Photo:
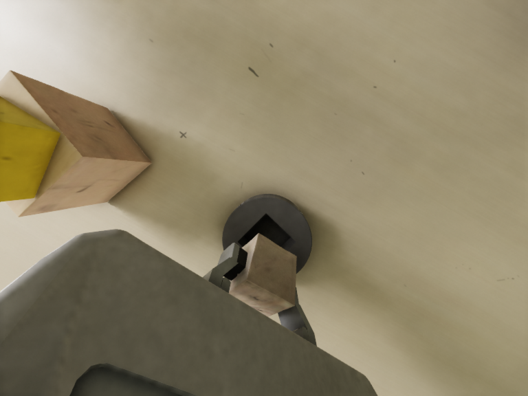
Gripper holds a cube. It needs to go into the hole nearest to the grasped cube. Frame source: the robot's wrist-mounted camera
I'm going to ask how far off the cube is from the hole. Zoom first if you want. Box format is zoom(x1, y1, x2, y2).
zoom(190, 180, 350, 340)
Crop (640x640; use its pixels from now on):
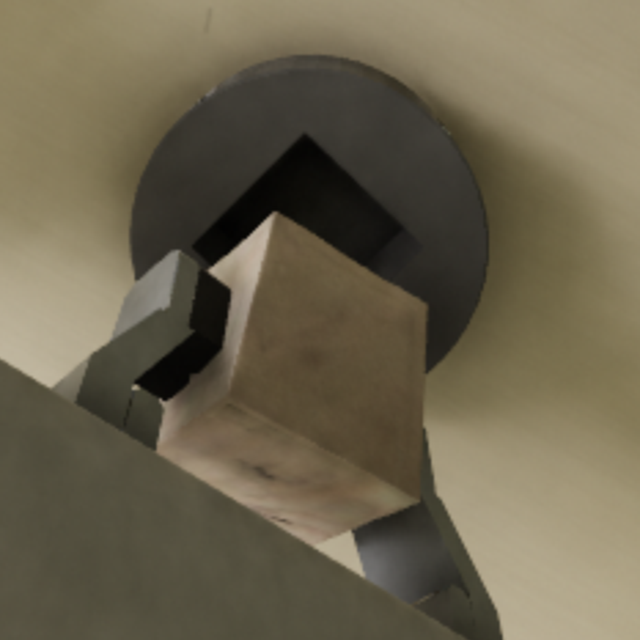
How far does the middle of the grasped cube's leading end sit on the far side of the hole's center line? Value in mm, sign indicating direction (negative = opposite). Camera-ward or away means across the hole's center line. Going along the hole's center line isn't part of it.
+0.7
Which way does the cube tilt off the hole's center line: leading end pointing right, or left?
right
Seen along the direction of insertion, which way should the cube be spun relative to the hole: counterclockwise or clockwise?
It should be spun clockwise.
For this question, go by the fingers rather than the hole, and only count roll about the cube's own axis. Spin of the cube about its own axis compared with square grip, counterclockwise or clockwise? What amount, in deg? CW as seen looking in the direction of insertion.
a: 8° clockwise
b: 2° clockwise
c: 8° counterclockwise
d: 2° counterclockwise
c
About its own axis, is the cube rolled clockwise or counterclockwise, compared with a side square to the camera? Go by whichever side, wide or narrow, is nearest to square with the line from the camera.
clockwise
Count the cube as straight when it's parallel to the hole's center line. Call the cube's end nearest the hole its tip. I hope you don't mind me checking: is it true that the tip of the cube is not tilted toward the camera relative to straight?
No
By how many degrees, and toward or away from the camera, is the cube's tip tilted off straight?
29 degrees, toward the camera.
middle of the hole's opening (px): (306, 247)
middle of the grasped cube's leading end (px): (298, 299)
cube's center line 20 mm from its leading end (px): (281, 382)
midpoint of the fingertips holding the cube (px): (282, 351)
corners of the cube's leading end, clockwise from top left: (179, 295), (275, 209), (428, 304), (317, 374)
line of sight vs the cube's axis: 54°
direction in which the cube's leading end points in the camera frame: [0.17, -0.58, 0.80]
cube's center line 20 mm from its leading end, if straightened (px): (292, 345)
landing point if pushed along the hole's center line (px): (305, 249)
